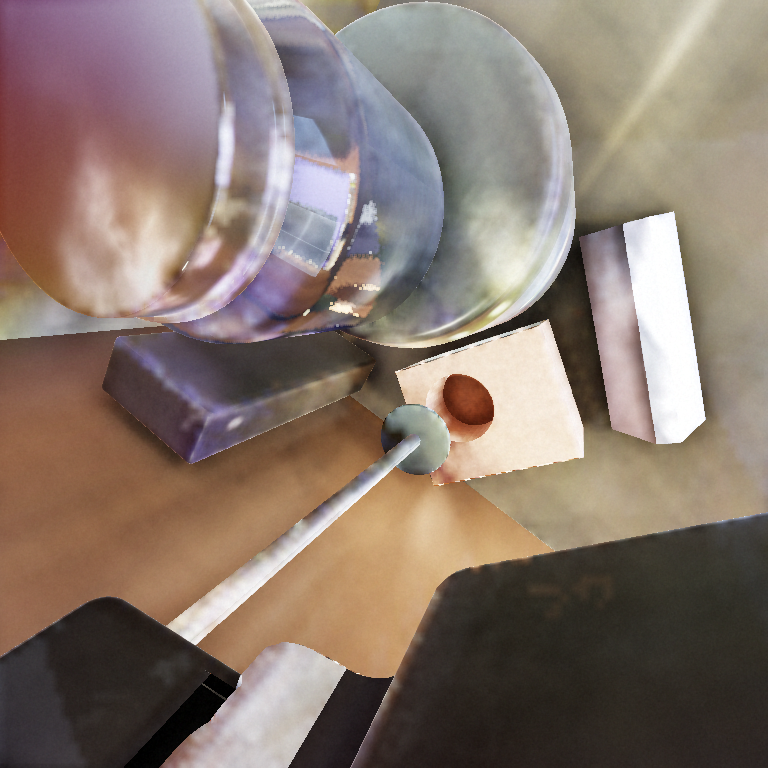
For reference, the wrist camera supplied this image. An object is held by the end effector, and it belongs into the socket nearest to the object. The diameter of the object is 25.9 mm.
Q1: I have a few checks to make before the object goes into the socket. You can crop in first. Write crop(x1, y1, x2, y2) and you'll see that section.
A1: crop(230, 230, 600, 600)
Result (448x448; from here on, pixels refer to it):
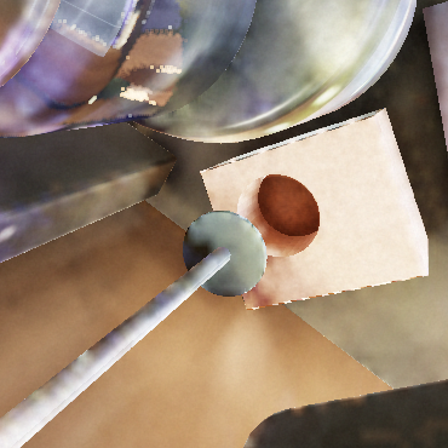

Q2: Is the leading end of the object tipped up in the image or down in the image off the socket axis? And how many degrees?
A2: 0°

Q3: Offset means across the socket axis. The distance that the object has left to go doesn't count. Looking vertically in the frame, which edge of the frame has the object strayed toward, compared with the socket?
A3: The bottom edge

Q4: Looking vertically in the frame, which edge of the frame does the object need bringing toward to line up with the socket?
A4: The top edge

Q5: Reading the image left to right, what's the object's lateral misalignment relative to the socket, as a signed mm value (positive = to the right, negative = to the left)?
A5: -7.2 mm

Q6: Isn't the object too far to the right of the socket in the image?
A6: No
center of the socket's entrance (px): [277, 216]
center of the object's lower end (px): [224, 252]
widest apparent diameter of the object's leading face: 89 px
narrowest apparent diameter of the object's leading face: 79 px
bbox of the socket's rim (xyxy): [236, 174, 319, 256]
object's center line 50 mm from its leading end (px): [146, 318]
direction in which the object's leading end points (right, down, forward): [0.40, -0.17, 0.90]
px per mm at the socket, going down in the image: 2.8
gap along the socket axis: 33.7 mm
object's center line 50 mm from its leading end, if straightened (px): [147, 320]
